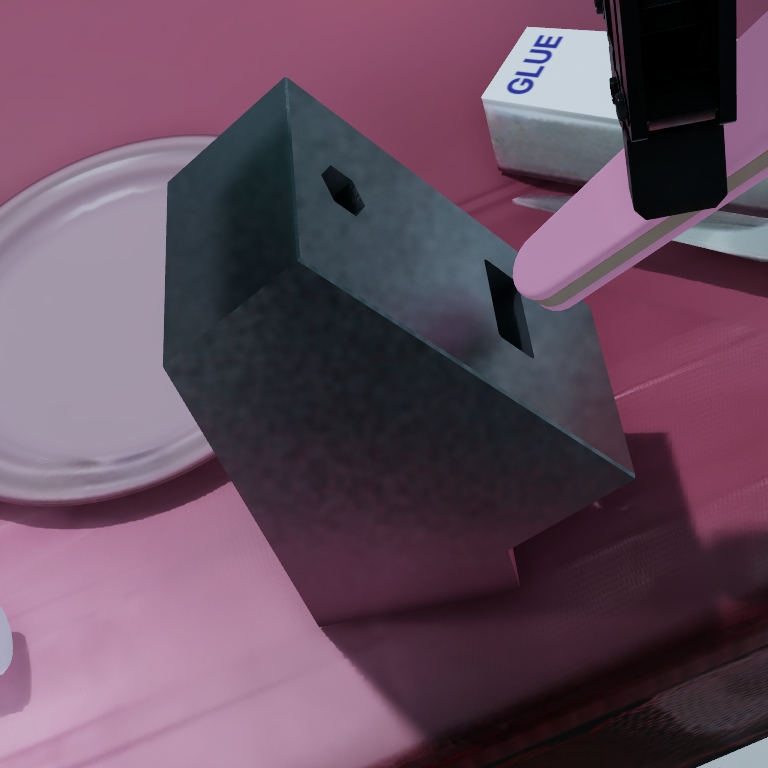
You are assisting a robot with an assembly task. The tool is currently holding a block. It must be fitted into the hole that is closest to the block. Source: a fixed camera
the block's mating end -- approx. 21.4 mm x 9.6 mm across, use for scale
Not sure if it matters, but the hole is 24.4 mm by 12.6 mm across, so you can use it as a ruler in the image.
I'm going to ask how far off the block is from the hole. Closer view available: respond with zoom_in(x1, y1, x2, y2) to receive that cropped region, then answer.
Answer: zoom_in(318, 0, 768, 450)
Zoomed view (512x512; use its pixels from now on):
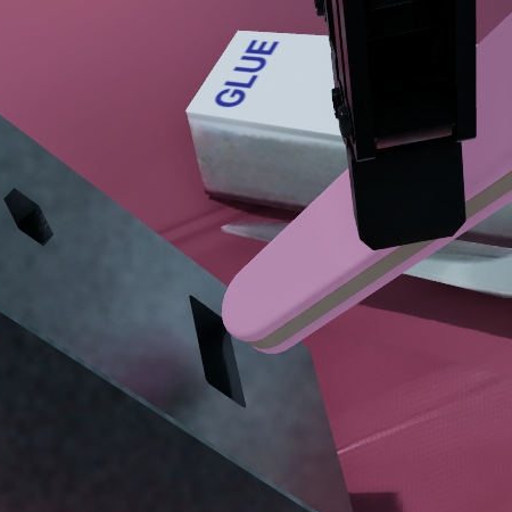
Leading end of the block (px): (236, 331)
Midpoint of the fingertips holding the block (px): (400, 189)
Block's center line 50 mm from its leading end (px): (439, 171)
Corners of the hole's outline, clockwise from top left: (188, 293), (227, 321), (247, 410), (206, 382)
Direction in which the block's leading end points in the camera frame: [-0.67, 0.54, 0.51]
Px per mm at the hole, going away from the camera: 2.0
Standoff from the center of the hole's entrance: 6 mm
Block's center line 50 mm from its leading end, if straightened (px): (450, 184)

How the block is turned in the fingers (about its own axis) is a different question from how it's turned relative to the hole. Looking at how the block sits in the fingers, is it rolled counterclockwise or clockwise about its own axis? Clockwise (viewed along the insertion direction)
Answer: Counterclockwise

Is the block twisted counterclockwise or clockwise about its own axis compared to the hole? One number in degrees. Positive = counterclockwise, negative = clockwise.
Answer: 5

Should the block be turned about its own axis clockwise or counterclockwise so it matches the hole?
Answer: Clockwise

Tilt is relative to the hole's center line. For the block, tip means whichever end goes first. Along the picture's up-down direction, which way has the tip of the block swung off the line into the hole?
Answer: Downward

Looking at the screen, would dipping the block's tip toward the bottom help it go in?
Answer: No

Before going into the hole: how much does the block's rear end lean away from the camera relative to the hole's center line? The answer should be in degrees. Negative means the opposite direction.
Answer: -1

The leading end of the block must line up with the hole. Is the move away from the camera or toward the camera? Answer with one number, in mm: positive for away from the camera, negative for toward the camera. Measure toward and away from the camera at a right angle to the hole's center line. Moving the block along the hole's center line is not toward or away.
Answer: 0

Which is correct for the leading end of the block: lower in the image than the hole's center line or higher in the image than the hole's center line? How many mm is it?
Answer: Higher, 1 mm
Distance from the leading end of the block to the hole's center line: 1 mm
